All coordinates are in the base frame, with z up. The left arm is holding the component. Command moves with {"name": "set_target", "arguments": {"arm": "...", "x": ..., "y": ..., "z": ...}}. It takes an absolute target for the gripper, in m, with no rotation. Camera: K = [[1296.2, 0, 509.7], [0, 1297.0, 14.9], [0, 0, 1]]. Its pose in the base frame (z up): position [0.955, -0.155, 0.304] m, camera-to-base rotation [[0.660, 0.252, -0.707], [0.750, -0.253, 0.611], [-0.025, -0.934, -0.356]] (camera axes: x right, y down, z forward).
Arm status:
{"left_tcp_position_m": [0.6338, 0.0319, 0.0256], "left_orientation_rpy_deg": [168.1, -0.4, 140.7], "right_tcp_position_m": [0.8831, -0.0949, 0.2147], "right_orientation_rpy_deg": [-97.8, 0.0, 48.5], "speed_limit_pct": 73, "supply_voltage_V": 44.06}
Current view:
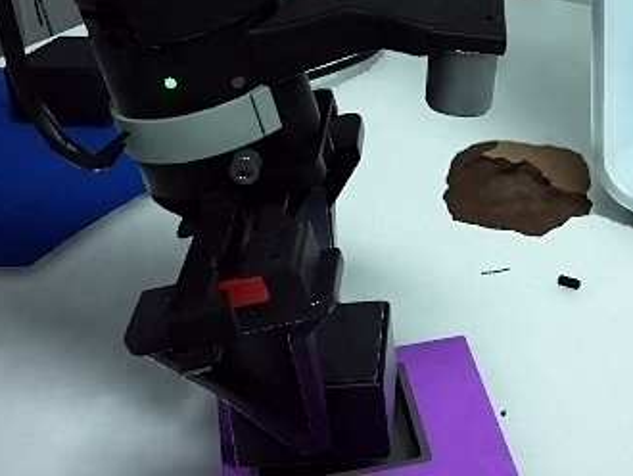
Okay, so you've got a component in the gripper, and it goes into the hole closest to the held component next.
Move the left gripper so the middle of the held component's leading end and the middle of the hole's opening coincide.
{"name": "set_target", "arguments": {"arm": "left", "x": 0.6367, "y": 0.0348, "z": 0.0233}}
